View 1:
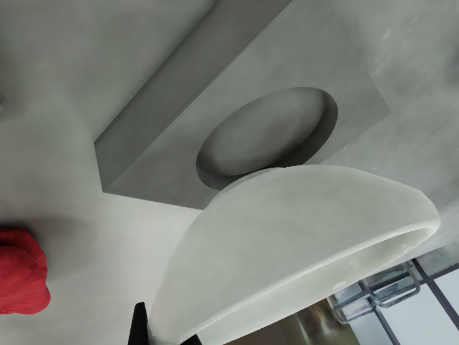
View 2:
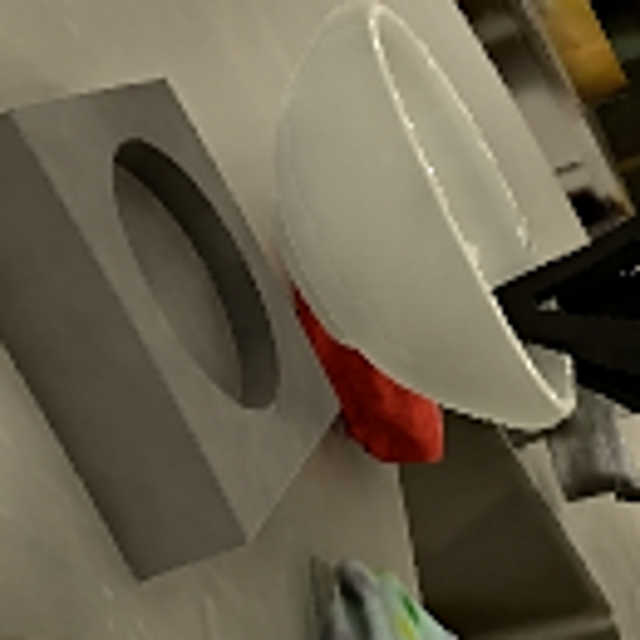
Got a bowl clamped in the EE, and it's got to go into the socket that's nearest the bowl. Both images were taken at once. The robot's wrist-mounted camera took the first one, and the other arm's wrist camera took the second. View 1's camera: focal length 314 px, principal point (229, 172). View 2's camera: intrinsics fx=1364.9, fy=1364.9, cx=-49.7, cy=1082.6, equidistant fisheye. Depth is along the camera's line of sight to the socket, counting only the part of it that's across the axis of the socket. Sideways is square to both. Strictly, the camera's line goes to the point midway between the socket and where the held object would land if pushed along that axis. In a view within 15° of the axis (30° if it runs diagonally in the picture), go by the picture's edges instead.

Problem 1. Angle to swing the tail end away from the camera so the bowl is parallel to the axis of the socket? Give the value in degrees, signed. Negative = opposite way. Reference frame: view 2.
+1
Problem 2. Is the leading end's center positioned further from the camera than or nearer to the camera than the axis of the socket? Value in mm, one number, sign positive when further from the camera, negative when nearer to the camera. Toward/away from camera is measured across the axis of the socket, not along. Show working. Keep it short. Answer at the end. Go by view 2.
View 2: leading end at (315, 268), socket at (201, 272)
View 1: leading end at (251, 197), socket at (268, 147)
Let g be the gap along the axis, d the offset away from view 2's camera, and s the offset downward in view 2
s ≈ 11.2 mm
In view 2 it looks 28.7 mm out along the axis: 0.95 g + 0.32 d = 28.7
In view 1 it looks -19.2 mm across the axis (right is positive): -0.97 d - 0.25 s = -19.2
Solving: g = 24.5 mm, d = 16.9 mm
Final answer: +16.9
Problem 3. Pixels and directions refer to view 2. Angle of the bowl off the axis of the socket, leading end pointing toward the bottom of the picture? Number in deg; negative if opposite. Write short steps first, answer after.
Leading end at (315, 268)
50 mm back along its center line: (481, 202)
If it were straight, that would be at (482, 205)
The difference has a component of 3.0 px toward the top of the picture
At about 3.8 px/mm, that's 3.0 / 3.8 = 0.8 mm
Its tail end leans asin(0.8 / 50) = 1° that way, so its leading end points toward the bottom of the picture
Final answer: +1
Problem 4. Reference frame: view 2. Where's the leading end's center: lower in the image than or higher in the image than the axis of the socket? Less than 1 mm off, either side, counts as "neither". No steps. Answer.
lower
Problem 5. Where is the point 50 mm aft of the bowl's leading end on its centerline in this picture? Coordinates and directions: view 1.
(300, 296)
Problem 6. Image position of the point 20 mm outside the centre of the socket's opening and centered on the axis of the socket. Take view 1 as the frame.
(284, 177)
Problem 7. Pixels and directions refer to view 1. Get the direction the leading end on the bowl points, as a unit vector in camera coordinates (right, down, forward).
[-0.38, -0.78, 0.50]
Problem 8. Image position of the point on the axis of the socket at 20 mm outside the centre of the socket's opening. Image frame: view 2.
(266, 243)
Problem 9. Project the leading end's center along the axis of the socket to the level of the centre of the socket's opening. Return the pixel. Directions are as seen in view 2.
(237, 300)
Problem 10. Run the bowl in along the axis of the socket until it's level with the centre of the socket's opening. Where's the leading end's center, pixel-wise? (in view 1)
(233, 159)
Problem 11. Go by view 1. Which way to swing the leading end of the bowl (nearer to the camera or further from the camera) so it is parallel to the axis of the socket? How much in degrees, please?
0°
